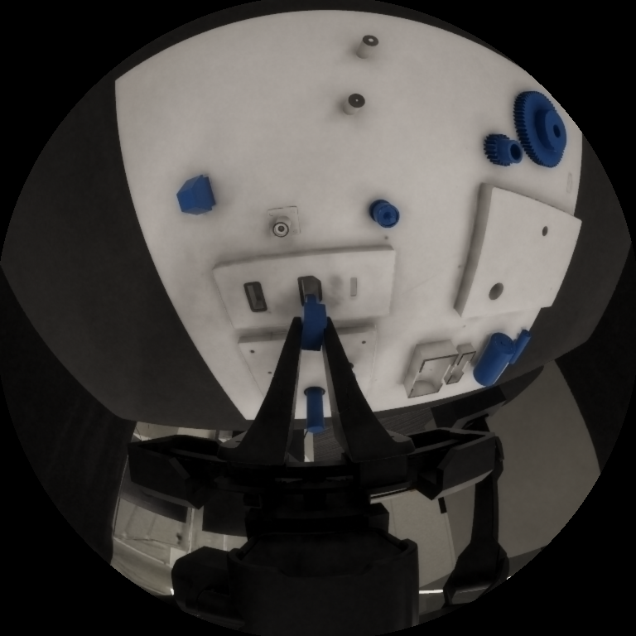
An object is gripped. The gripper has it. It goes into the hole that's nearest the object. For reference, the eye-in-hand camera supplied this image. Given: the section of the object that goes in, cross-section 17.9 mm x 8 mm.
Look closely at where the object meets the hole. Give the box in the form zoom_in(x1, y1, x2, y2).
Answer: zoom_in(260, 260, 360, 360)
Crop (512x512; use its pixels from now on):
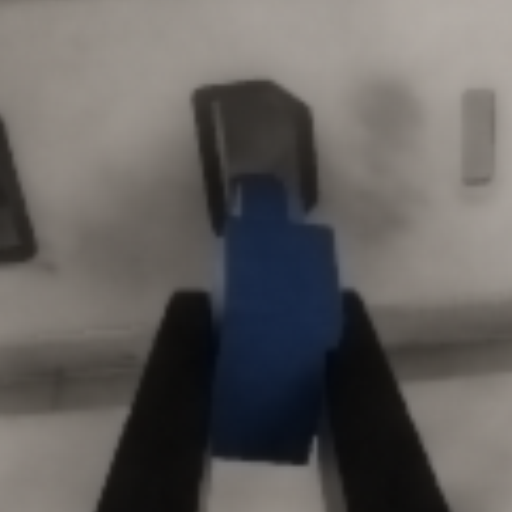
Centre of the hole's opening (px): (258, 161)
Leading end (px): (261, 239)
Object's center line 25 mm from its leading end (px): (268, 379)
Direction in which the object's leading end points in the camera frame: [-0.05, -0.63, 0.78]
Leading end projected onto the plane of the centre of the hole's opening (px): (260, 199)
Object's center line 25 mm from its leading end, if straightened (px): (265, 379)
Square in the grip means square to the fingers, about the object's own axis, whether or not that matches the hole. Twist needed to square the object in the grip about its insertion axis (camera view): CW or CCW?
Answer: CCW
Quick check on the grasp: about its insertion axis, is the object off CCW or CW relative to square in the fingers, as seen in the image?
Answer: CW
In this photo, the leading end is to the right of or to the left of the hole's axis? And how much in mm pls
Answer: Right, 0.1 mm
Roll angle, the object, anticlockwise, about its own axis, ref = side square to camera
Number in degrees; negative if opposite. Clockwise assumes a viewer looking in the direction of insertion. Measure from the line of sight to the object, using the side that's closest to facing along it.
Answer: -11
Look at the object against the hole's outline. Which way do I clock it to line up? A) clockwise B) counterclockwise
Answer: B
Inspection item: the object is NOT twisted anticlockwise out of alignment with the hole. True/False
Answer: True
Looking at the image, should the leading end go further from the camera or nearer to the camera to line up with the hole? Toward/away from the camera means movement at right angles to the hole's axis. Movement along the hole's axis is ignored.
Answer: Nearer
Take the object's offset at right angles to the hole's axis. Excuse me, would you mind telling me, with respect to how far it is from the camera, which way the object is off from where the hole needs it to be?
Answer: Too far from the camera
